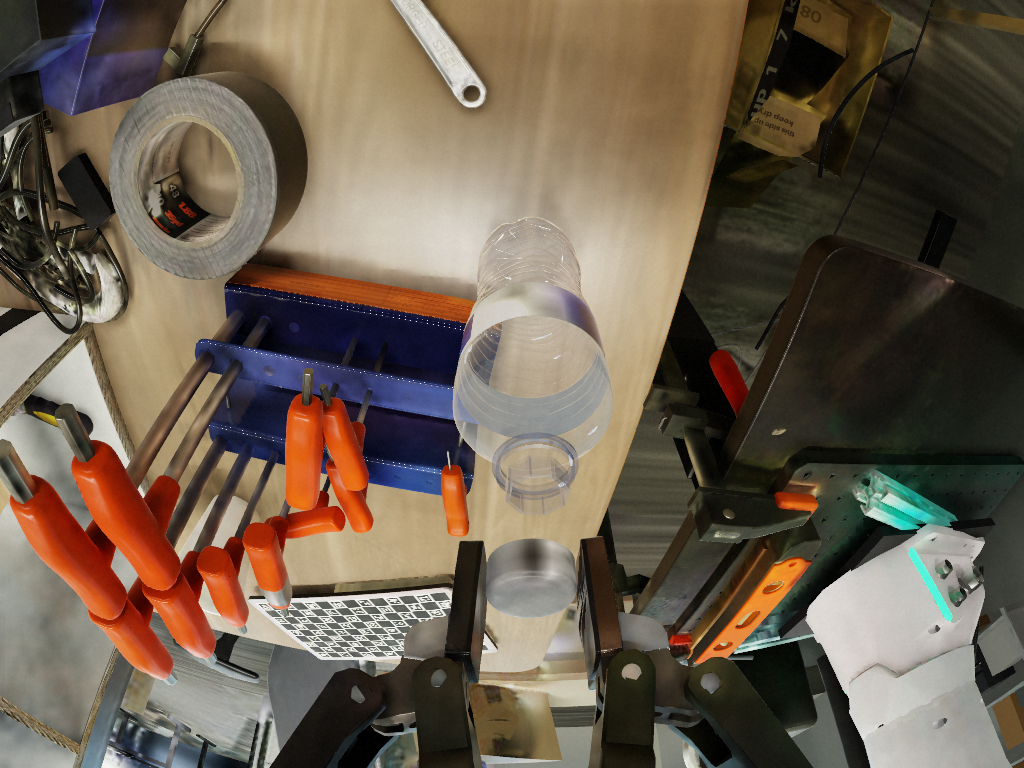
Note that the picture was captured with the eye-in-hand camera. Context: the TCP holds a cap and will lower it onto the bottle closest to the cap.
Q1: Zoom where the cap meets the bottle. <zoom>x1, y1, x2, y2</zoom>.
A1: <zoom>440, 430, 630, 620</zoom>
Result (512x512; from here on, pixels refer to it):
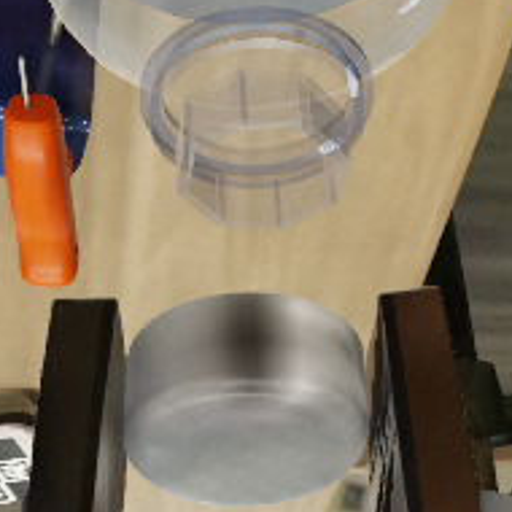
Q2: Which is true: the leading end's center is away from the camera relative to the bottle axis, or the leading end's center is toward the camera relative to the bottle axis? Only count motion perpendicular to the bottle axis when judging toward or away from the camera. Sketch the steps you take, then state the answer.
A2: Leading end at (245, 364), bottle at (263, 176)
Gap along the axis ≈ 25.9 mm
Pushed straight on, it lands at (238, 188)
Its miss has a component of 10.7 px away from the camera
Scale that way ≈ 5.26 px/mm
Offset = 10.7 / 5.26 = 2.0 mm
Final answer: Away
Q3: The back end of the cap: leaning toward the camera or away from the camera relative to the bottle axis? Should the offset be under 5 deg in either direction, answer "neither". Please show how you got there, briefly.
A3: If it were straight, the cap would be seen about 57° from end-on
It's seen about 56° from end-on
Its back end leans 57 - 56 = 1° toward the camera, so its leading end points away from the camera
Final answer: neither
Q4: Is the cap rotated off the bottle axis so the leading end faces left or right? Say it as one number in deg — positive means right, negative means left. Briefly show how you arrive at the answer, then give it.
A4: Leading end at (245, 364)
10 mm back along its center line: (247, 440)
If it were straight, that would be at (248, 441)
The difference has a component of 1.1 px left
At about 9.47 px/mm, that's 1.1 / 9.47 = 0.1 mm
Its back end leans asin(0.1 / 10) = 1° that way, so its leading end points right
Final answer: 1
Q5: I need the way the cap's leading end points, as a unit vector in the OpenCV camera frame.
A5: [0.01, -0.58, 0.82]
